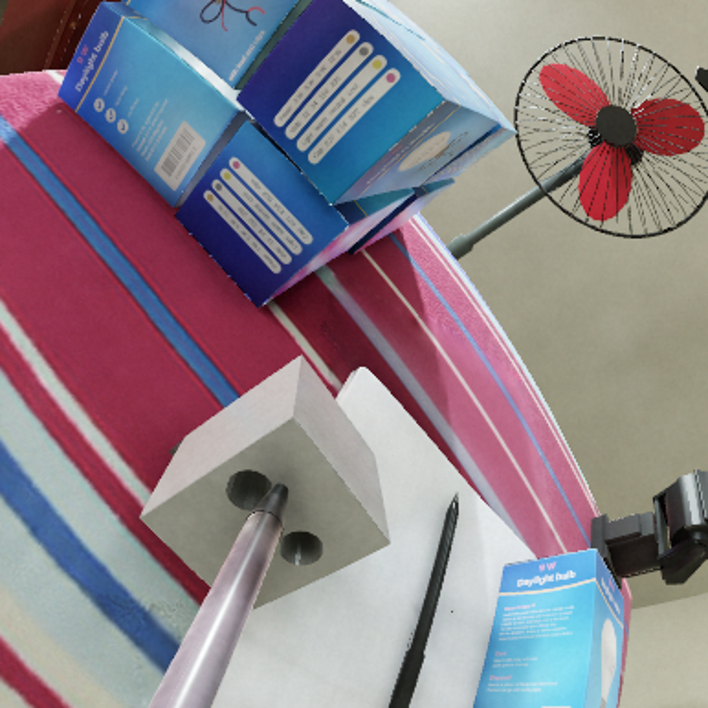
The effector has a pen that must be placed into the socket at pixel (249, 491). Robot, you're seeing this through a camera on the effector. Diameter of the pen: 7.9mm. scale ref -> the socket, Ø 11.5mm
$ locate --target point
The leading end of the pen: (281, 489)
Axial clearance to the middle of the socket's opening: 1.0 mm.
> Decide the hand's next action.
Swing the pen's back end 8° to the right and 3° further from the camera, pivoting on its leading end. Move the pen 7 mm to the left and 3 mm further from the camera. Then guide it straight in.
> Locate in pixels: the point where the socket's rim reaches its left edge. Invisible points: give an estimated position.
(225, 486)
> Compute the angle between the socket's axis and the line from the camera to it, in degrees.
34°
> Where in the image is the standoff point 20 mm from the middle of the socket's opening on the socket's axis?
(236, 544)
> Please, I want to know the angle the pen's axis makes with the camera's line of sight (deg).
30°
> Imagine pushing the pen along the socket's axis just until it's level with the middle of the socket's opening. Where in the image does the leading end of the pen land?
(281, 486)
